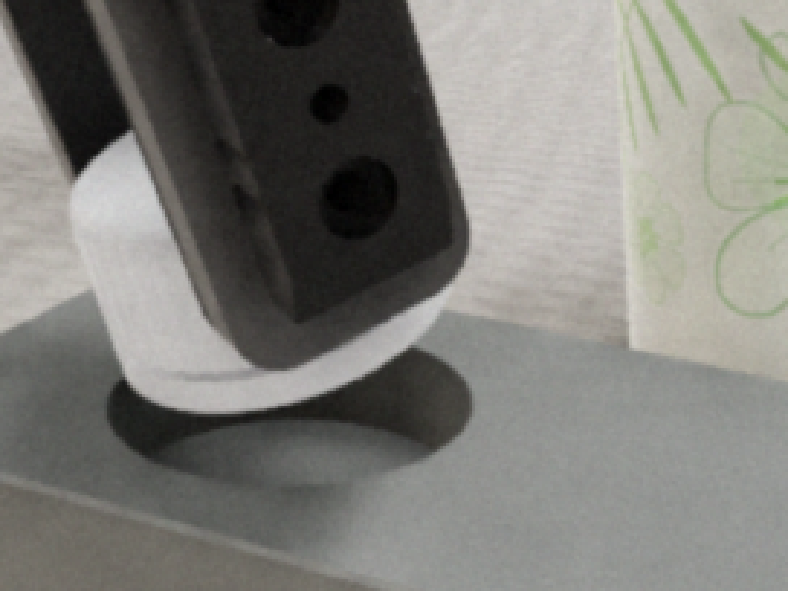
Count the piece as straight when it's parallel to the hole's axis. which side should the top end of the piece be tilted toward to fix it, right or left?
right

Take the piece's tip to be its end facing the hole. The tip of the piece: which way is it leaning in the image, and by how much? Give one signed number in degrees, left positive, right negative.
-16°

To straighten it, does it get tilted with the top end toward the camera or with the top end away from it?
Top away

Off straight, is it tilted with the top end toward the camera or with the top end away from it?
Top toward

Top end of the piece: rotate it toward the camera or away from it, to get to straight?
Away
